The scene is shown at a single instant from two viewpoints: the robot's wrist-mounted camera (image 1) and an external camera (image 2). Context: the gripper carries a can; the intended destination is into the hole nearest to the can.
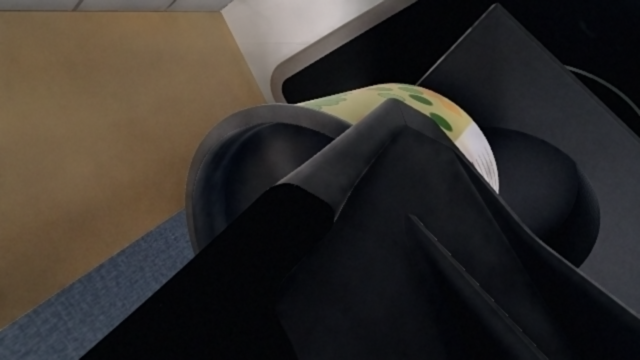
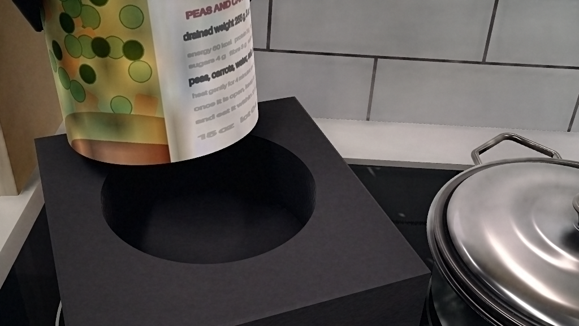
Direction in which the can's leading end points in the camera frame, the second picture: [0.05, 0.88, 0.46]
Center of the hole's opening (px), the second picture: [210, 188]
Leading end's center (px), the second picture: [164, 121]

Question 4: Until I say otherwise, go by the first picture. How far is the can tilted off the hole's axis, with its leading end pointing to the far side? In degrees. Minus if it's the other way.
+3.9

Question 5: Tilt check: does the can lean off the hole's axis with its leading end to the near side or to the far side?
Far side

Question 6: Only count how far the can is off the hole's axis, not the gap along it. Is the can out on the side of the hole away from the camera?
No

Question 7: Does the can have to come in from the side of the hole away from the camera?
No

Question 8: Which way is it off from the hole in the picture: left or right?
Left
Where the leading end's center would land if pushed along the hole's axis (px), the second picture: [166, 140]
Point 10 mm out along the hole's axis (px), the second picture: [209, 162]
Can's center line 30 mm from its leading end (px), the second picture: [151, 35]

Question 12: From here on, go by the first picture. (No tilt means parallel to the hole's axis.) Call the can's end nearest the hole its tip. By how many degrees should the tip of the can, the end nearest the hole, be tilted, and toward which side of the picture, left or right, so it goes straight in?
8.8° to the left

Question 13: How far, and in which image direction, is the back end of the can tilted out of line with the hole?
8.8° to the left
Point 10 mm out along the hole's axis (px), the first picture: [474, 238]
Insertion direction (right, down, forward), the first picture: [0.39, -0.42, 0.82]
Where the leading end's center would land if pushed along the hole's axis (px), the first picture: [395, 172]
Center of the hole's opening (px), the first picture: [474, 222]
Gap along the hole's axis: 7.7 mm
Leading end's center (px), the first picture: [390, 181]
